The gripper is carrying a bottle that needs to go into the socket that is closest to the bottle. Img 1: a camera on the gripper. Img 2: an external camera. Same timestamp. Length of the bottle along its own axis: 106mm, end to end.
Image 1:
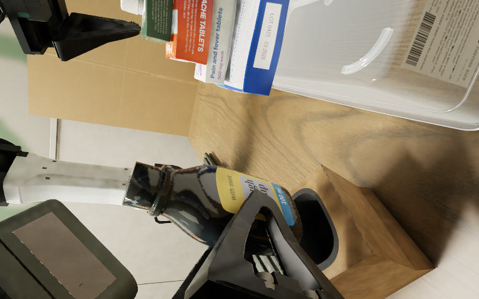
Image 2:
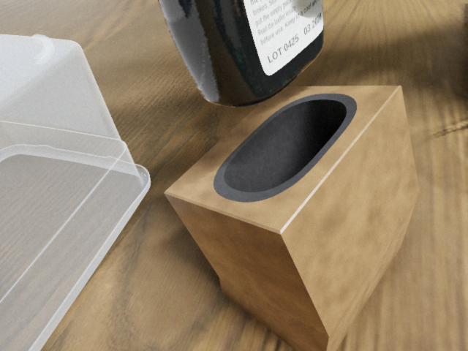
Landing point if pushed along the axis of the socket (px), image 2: [289, 136]
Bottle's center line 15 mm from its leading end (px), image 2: [255, 30]
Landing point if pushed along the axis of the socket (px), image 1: [309, 229]

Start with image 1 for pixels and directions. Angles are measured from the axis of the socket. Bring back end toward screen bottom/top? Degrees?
Toward screen top, 6.8°

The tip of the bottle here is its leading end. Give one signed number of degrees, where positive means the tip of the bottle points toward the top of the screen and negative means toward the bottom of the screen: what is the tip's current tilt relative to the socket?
6.8
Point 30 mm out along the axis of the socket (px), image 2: [257, 69]
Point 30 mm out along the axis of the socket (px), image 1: [280, 215]

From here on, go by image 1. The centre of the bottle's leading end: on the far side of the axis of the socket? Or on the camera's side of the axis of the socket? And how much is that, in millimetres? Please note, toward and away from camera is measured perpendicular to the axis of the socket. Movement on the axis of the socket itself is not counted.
2.6 mm to the camera's side

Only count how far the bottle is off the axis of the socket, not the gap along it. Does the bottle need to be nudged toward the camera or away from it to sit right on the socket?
Away from it
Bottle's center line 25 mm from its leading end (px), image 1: [255, 212]
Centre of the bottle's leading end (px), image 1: [284, 219]
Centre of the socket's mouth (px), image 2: [285, 140]
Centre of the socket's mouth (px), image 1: [307, 226]

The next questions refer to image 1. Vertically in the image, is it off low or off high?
Low

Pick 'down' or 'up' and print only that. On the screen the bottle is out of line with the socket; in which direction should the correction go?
up
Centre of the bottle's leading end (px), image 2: [265, 72]

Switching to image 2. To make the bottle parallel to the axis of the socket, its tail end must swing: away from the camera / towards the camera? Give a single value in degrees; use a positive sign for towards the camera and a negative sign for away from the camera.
-5.3
